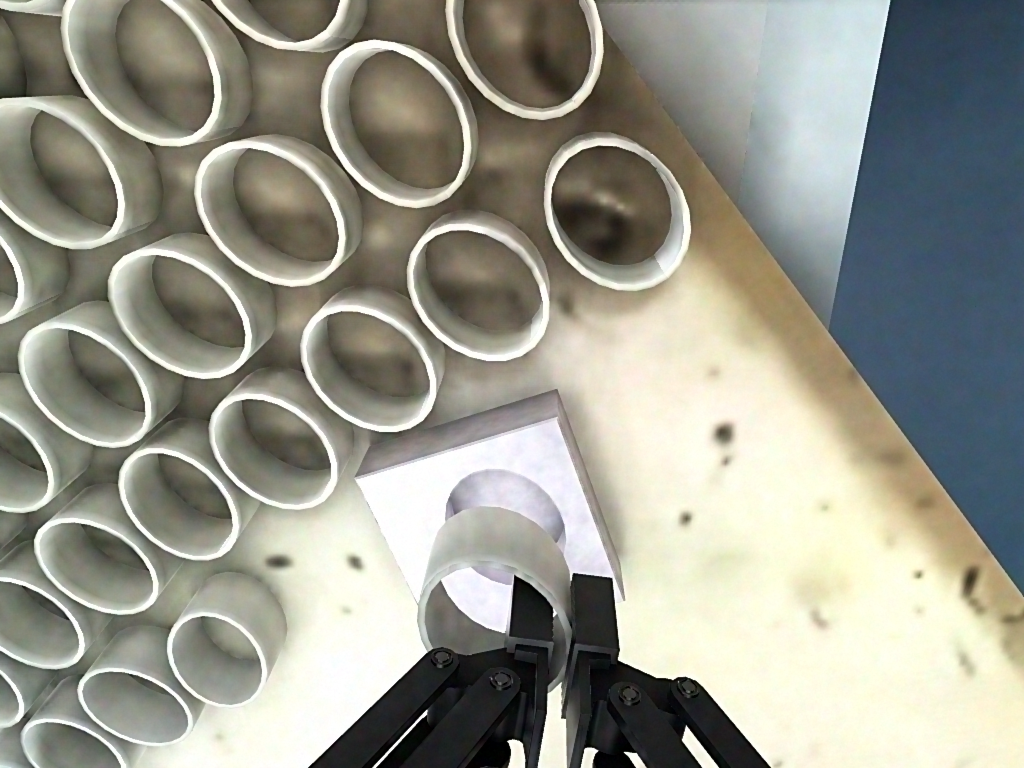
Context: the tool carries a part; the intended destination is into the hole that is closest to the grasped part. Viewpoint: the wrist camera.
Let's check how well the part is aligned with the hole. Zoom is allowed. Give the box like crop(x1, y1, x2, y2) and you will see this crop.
crop(300, 270, 740, 710)
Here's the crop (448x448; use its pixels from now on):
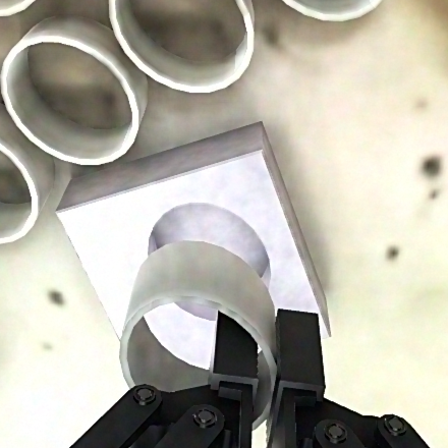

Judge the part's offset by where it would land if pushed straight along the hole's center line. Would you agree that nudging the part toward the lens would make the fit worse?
Yes

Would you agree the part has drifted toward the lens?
Yes

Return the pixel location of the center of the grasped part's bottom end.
(204,310)

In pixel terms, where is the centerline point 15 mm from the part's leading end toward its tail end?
(200,360)

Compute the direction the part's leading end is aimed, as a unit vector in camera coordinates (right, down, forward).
[0.04, -0.39, 0.92]

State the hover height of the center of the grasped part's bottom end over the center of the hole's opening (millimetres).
32 mm

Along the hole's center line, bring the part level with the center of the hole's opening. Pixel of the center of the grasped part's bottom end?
(212,227)

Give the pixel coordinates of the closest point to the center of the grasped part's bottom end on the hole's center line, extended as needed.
(201,351)
